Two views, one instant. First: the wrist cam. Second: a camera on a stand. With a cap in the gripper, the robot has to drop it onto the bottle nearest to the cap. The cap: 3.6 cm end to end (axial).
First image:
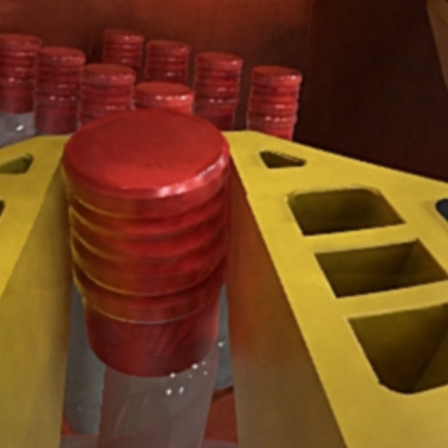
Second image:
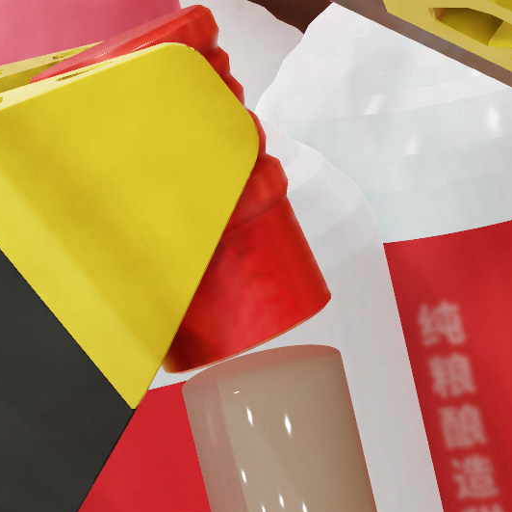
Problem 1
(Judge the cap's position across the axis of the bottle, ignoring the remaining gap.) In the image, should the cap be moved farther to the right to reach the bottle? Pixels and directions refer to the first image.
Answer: Yes
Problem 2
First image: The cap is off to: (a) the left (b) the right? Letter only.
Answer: a
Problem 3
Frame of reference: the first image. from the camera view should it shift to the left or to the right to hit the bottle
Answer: to the right
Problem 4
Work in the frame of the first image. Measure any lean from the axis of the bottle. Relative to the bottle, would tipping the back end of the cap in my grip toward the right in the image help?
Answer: Yes
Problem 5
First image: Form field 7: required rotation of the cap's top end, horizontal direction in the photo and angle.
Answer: Right, 5.8°
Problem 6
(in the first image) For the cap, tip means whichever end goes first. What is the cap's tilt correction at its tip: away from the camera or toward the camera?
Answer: The tip needs 11.5° toward the camera.
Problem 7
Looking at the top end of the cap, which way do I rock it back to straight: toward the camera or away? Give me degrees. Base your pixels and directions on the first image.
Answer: Away from the camera, 11.5°
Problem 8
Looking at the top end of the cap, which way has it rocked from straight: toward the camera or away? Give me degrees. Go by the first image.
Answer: Toward the camera, 11.5°
